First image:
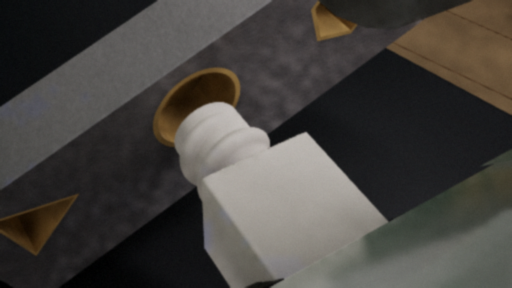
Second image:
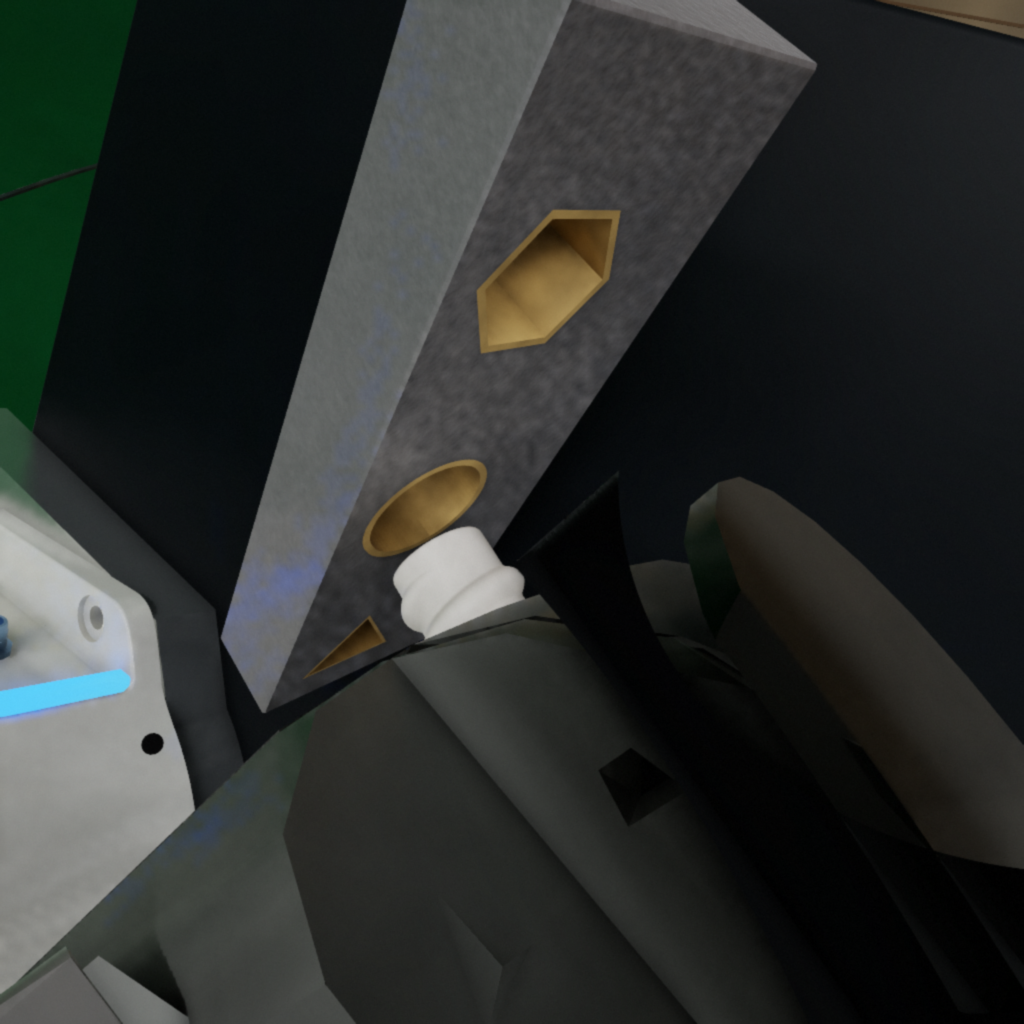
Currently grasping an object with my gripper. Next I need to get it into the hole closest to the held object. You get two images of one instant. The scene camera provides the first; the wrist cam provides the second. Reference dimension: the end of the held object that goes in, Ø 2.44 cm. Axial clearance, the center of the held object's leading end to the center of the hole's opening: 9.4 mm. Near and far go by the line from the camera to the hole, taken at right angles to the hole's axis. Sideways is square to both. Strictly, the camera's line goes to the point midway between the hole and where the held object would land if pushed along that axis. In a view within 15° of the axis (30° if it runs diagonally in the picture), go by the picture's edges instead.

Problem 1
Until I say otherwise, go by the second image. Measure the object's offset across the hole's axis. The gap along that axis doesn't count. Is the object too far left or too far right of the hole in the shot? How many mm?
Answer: Left, 3.7 mm

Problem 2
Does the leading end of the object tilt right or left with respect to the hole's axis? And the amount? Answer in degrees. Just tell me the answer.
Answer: 3° right

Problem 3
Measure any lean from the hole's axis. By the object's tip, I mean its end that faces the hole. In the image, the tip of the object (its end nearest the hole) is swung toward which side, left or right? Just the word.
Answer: right
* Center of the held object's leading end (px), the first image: [205, 129]
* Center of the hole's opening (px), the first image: [198, 108]
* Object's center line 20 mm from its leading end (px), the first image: [242, 177]
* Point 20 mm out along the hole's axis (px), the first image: [235, 154]
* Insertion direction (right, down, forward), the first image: [-0.57, -0.65, 0.51]
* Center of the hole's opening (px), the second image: [426, 509]
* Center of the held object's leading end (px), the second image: [437, 556]
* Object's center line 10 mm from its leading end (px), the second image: [462, 597]
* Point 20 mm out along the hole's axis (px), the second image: [482, 587]
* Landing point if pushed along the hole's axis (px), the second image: [411, 520]
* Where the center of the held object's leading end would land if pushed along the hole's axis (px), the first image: [188, 108]
